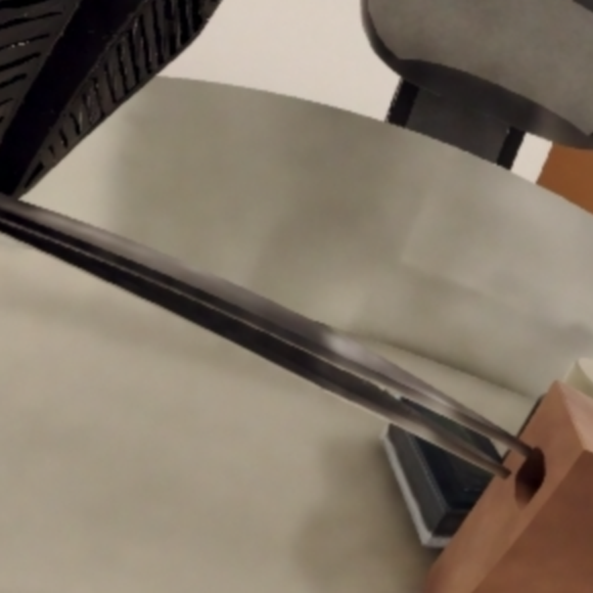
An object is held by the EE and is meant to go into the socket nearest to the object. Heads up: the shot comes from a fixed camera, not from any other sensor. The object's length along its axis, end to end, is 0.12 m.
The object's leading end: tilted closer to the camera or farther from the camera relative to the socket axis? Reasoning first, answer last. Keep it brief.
If it were straight, the object would be seen about 69° from end-on
It's seen about 55° from end-on
Its tail end leans 69 - 55 = 14° closer to the camera, so its leading end points farther from the camera
Answer: Farther
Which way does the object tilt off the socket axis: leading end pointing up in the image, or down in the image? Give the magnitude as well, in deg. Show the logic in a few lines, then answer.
Leading end at (518, 464)
50 mm back along its center line: (251, 320)
If it were straight, that would be at (248, 354)
The difference has a component of 29.0 px up in the image
At about 6.35 px/mm, that's 29.0 / 6.35 = 4.6 mm
Its tail end leans asin(4.6 / 50) = 5° that way, so its leading end points down in the image
Answer: Down, 5°
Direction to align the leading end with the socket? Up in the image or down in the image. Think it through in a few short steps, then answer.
Leading end at (518, 464), socket at (529, 477)
Gap along the axis ≈ 2.5 mm
Pushed straight in, it lands at (530, 469)
Its miss has a component of 7.9 px up in the image
Scale that way ≈ 5.74 px/mm
Offset = 7.9 / 5.74 = 1.4 mm
Answer: Down
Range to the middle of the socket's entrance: 8.2 cm
